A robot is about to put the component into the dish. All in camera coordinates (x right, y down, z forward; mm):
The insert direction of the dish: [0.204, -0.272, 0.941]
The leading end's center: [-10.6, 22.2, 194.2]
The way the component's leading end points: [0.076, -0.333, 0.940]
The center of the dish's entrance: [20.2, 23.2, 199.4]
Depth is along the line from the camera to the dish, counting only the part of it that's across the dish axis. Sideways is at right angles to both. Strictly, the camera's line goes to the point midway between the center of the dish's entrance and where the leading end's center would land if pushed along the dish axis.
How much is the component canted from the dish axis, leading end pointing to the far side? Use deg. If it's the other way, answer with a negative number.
-0.2
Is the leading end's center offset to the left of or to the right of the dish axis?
Left
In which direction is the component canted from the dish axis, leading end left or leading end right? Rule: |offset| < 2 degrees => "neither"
Left
